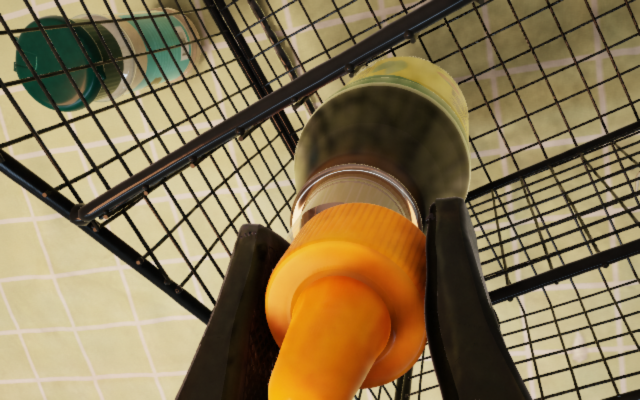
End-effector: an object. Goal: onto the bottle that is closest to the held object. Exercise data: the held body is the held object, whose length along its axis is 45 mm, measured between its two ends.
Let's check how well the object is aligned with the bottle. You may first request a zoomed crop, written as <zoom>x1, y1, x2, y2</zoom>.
<zoom>190, 10, 580, 400</zoom>
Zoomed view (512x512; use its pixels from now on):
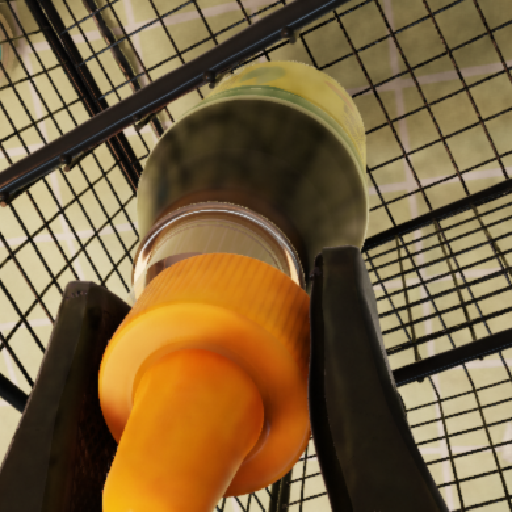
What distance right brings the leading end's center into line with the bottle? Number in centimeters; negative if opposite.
-0.55
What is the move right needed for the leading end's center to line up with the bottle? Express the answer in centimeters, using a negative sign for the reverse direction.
-0.55
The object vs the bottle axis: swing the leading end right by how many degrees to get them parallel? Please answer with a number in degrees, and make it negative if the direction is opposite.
-3
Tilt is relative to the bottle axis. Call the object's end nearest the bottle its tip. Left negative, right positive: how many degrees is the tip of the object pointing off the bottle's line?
3°
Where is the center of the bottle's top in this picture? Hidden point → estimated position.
(213, 293)
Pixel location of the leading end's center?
(227, 347)
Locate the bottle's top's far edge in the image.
(190, 353)
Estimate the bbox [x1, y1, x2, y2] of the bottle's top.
[143, 225, 285, 358]
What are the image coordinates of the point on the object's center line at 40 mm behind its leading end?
(154, 504)
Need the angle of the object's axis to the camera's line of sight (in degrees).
28°
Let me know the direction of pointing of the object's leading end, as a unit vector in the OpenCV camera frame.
[0.27, -0.31, 0.91]
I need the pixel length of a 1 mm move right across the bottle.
5.6
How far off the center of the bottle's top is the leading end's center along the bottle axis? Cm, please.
1.99 cm
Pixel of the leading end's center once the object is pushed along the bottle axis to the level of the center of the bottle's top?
(244, 298)
